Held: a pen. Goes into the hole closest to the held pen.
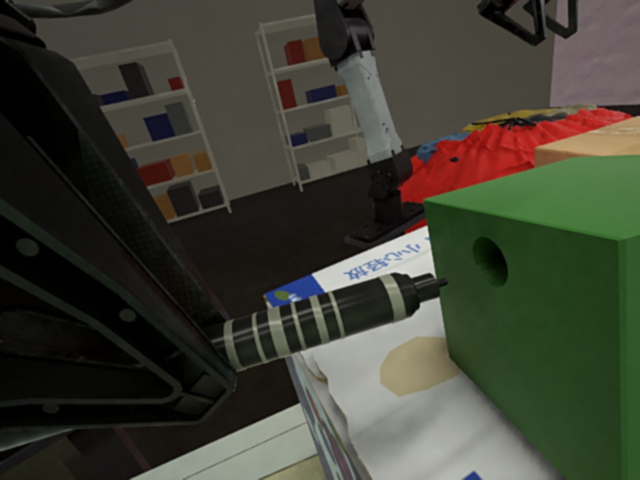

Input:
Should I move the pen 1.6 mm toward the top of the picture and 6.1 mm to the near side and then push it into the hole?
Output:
Yes. It's already straight, so go ahead.
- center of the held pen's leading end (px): (447, 280)
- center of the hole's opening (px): (489, 261)
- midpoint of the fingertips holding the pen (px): (218, 364)
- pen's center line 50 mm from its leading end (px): (267, 335)
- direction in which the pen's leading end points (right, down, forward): [0.96, -0.27, 0.09]
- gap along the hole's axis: 9.4 mm
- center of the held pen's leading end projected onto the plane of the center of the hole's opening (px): (479, 271)
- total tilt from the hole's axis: 0 deg
